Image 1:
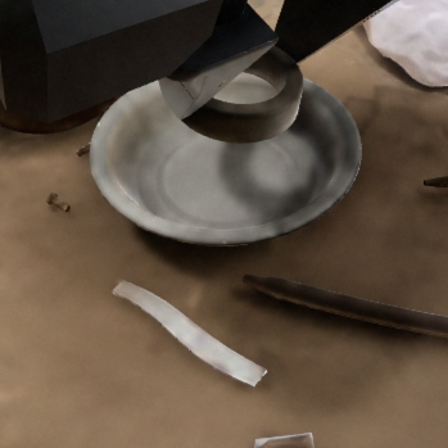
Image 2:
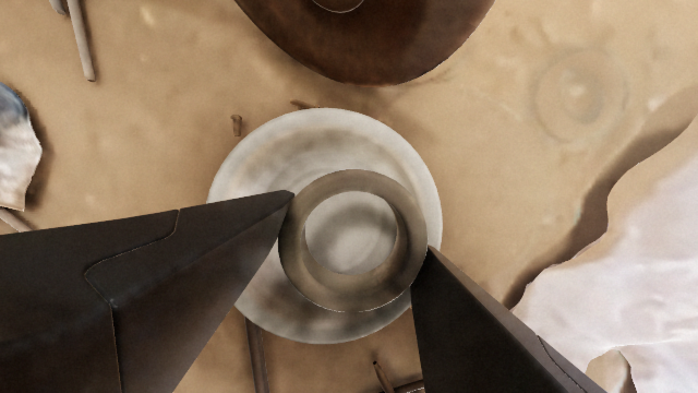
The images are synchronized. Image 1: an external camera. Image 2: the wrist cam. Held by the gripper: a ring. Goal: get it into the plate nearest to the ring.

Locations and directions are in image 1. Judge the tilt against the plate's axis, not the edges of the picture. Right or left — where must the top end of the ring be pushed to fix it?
It must be pushed to the left.

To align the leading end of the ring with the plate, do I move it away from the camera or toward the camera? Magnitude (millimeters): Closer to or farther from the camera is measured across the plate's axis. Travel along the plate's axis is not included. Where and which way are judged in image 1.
toward, 8.6 mm

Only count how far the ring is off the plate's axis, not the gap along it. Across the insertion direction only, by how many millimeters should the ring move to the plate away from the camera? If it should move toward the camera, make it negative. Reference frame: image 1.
-8.6 mm

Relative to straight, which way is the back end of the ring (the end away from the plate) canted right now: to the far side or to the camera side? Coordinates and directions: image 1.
Camera side

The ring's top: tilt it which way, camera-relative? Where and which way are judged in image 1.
Away from the camera.
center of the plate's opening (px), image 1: (224, 135)
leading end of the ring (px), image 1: (234, 99)
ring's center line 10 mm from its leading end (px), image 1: (237, 79)
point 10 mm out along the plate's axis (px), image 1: (223, 114)
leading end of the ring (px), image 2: (351, 231)
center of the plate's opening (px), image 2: (327, 228)
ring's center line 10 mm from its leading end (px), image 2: (353, 241)
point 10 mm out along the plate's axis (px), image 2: (326, 233)
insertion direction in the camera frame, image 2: [-0.07, -0.03, 1.00]
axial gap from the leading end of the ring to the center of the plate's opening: 10.3 mm
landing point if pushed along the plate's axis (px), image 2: (349, 227)
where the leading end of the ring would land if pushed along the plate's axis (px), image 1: (235, 120)

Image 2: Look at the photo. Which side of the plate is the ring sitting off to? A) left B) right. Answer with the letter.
B

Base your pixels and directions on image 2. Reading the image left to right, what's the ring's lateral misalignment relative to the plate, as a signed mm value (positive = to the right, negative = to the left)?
+9.6 mm
